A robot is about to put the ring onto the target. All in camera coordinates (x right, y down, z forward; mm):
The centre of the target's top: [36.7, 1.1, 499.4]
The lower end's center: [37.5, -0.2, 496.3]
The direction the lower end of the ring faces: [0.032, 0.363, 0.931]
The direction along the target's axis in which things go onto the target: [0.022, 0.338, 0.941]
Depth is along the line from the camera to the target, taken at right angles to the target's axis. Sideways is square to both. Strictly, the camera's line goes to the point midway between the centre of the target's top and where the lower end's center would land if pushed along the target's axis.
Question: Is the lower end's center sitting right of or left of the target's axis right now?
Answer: Right
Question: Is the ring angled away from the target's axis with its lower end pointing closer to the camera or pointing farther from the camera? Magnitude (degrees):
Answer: 1° closer
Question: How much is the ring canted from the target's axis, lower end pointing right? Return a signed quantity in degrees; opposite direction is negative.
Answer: 1
